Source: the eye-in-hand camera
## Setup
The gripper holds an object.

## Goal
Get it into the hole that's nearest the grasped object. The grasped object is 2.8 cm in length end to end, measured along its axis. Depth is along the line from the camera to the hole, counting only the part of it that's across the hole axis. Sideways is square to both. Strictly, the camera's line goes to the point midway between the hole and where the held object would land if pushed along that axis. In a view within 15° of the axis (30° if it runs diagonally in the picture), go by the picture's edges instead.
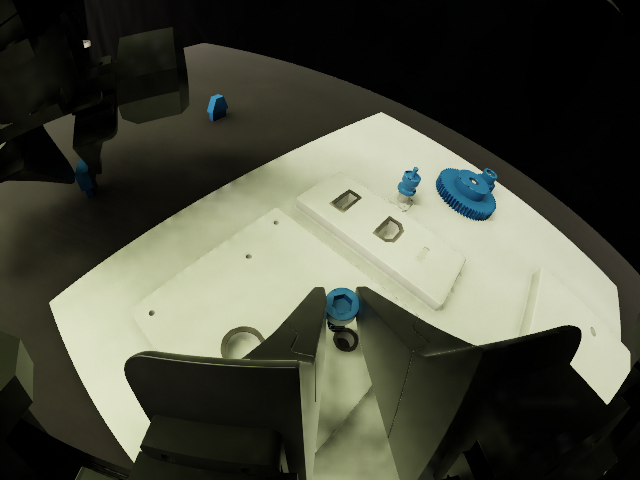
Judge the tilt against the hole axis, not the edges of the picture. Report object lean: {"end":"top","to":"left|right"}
{"end":"top","to":"left"}
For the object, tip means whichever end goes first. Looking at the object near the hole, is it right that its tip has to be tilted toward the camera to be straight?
Yes
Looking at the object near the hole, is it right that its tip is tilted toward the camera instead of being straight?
No
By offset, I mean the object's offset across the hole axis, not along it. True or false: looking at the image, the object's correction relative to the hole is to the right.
True
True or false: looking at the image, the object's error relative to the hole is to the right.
False
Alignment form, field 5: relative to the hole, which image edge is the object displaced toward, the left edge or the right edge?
Left edge
